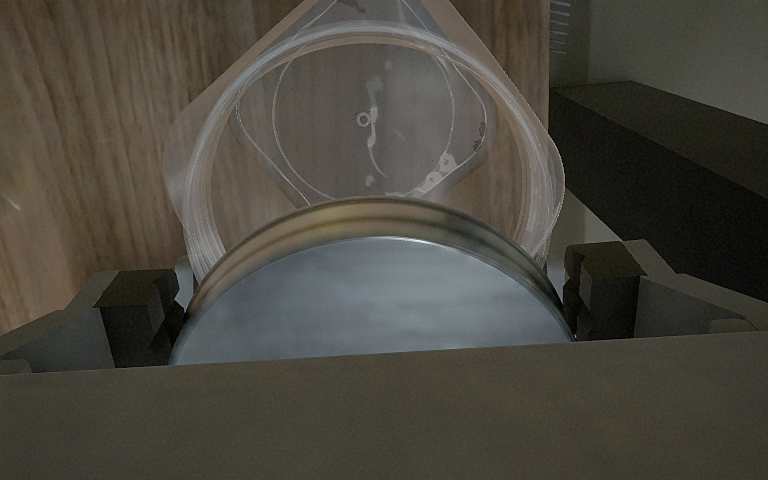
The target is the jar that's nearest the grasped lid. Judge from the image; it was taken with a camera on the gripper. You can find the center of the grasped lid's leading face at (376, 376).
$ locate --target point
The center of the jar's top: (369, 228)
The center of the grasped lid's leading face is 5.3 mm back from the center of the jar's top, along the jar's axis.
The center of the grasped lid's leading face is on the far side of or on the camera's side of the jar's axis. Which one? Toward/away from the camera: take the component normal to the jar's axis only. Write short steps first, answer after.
Leading end at (376, 376), jar at (369, 228)
Gap along the axis ≈ 5.3 mm
Pushed straight on, it lands at (375, 363)
Its miss has a component of 135.8 px away from the camera
Scale that way ≈ 4.27 px/mm
Offset = 135.8 / 4.27 = 31.8 mm
Answer: Far side
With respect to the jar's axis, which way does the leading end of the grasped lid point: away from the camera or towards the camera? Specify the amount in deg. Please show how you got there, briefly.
If it were straight, the grasped lid would be seen about 31° from end-on
It's seen about 37° from end-on
Its back end leans 37 - 31 = 6° away from the camera, so its leading end points towards the camera
Answer: 6° towards
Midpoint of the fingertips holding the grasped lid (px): (371, 284)
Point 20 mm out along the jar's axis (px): (371, 264)
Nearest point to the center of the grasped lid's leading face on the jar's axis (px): (369, 236)
